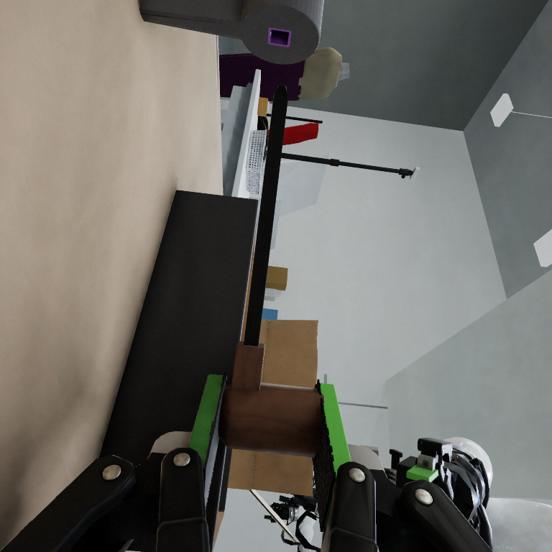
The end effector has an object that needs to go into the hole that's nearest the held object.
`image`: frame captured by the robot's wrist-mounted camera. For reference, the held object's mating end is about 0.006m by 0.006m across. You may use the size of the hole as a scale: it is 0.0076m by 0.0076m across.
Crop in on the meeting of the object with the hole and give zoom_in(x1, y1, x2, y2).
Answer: zoom_in(200, 0, 380, 180)
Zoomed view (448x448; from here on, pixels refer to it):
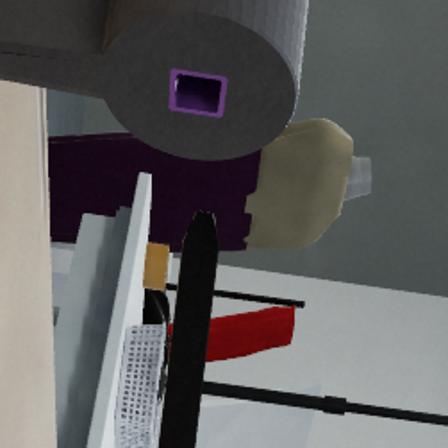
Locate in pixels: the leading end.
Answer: [204, 215]
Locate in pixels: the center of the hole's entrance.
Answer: [197, 93]
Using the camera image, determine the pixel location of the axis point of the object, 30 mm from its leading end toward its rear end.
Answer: [183, 395]
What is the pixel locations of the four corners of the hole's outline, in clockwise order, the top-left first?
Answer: [176, 73], [221, 80], [217, 113], [174, 106]
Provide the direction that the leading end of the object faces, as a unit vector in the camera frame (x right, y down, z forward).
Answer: [0.12, -0.99, 0.02]
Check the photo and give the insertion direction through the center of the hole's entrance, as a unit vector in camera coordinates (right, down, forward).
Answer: [0.11, -0.99, 0.09]
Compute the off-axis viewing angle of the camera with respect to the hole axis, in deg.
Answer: 52°
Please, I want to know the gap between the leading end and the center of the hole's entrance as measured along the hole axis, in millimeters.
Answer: 22.2 mm
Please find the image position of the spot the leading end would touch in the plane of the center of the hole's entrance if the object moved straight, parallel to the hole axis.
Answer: [219, 89]
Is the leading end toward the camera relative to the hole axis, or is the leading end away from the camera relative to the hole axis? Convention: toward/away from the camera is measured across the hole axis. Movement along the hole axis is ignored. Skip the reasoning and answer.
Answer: toward
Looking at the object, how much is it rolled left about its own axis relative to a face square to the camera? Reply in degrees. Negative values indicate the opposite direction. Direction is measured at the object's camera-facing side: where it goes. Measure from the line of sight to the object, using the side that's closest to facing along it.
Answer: 1
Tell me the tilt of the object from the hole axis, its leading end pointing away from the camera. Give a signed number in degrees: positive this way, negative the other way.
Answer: -4
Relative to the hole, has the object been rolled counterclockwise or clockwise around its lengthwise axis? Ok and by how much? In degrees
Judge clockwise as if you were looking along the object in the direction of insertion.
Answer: counterclockwise, 2°
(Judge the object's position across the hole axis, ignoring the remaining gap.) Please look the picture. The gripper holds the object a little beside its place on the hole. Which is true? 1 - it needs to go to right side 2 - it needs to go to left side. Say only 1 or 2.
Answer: 2
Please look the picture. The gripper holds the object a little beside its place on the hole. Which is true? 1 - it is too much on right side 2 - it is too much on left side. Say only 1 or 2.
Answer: 1
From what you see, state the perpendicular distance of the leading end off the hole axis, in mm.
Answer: 4.0 mm
